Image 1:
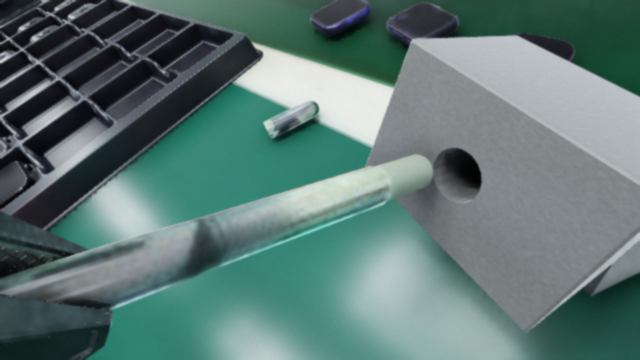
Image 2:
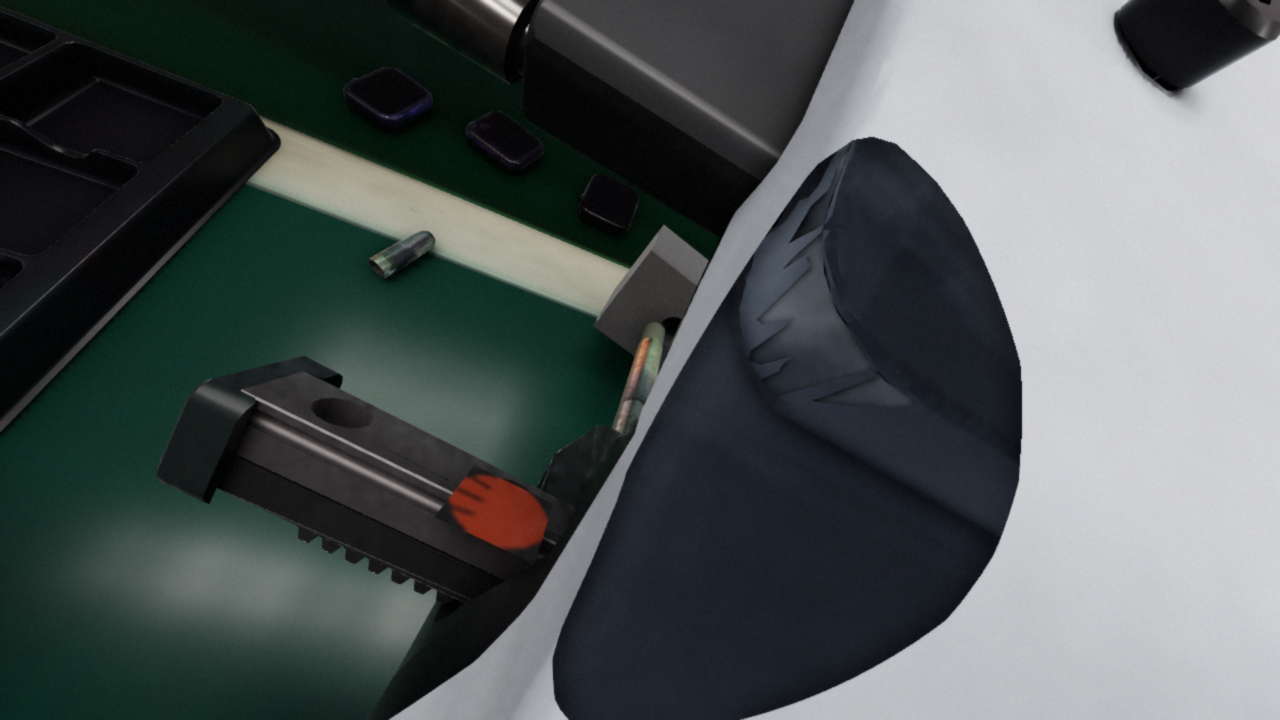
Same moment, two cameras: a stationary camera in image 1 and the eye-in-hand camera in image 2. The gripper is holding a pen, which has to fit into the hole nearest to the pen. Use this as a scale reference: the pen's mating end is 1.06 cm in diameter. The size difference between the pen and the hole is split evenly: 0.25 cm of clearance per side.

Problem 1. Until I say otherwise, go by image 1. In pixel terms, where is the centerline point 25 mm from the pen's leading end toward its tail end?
[354, 192]

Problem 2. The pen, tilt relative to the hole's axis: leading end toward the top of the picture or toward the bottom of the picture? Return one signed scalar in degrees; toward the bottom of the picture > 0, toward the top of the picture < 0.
-1

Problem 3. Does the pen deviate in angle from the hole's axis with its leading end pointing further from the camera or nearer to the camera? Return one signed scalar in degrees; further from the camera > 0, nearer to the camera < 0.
-1

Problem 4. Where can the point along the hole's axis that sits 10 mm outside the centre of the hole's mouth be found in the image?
[431, 184]

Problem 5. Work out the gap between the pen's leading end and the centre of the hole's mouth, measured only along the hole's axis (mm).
3.6

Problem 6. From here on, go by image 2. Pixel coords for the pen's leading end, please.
[655, 330]

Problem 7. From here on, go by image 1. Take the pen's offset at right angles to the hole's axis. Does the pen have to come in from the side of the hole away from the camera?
Yes

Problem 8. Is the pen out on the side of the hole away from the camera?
Yes

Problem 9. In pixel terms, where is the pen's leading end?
[421, 169]

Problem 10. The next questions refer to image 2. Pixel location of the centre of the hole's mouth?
[673, 332]

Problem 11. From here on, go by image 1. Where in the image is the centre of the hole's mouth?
[455, 175]

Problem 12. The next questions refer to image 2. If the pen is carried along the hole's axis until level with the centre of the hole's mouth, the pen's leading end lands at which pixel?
[655, 327]

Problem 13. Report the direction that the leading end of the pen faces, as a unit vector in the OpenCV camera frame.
[0.14, -0.49, 0.86]

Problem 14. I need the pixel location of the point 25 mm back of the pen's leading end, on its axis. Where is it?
[648, 356]

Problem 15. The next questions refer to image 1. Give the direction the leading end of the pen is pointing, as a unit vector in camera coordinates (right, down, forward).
[0.82, -0.25, 0.52]

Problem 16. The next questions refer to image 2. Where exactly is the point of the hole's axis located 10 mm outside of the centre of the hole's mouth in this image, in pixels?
[672, 341]

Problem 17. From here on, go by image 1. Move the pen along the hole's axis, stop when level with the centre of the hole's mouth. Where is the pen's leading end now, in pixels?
[430, 167]

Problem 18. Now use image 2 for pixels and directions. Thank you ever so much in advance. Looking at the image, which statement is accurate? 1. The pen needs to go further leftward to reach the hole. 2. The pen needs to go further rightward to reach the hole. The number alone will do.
2
